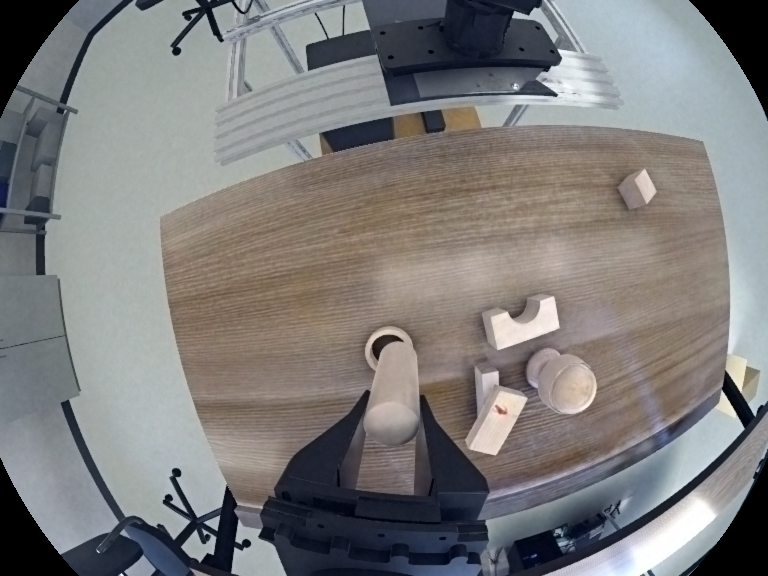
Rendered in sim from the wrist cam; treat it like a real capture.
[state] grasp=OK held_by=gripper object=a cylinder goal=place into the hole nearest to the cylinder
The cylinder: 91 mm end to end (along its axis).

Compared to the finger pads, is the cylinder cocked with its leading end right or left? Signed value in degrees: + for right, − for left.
0
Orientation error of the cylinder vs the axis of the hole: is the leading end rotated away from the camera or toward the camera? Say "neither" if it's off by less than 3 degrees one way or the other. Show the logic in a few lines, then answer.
If it were straight, the cylinder would be seen about 17° from end-on
It's seen about 23° from end-on
Its back end leans 23 - 17 = 6° away from the camera, so its leading end points toward the camera
=> Toward
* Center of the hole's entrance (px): (388, 352)
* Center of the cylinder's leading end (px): (398, 358)
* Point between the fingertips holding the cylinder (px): (396, 400)
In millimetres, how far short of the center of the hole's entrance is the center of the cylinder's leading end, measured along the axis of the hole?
Unclear at this size: about 0 to 25 mm. A closer look would help.
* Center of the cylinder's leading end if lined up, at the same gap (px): (387, 357)
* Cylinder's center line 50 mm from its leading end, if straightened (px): (395, 381)
